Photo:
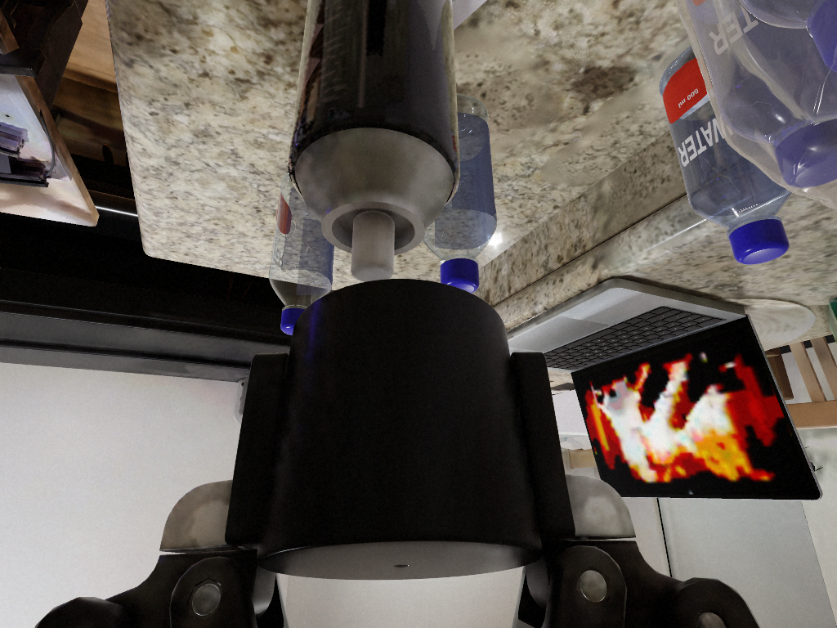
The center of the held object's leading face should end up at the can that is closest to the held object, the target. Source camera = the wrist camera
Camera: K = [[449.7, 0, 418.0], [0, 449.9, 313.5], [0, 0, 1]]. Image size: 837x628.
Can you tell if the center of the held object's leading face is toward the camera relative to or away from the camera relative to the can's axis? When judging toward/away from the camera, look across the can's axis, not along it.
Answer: toward

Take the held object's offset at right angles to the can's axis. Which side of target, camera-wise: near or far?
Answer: Near.

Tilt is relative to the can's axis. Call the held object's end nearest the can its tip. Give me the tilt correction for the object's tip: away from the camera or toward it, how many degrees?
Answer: Toward the camera, 15°

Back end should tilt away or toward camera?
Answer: away
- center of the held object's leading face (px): (400, 345)
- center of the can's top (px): (372, 275)
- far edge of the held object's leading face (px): (397, 392)
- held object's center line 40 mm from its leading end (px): (401, 521)
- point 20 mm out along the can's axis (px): (370, 344)
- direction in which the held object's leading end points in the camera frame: [-0.03, -0.81, 0.59]
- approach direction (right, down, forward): [-0.01, -0.93, 0.36]
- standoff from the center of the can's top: 22.7 mm
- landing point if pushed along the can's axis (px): (401, 263)
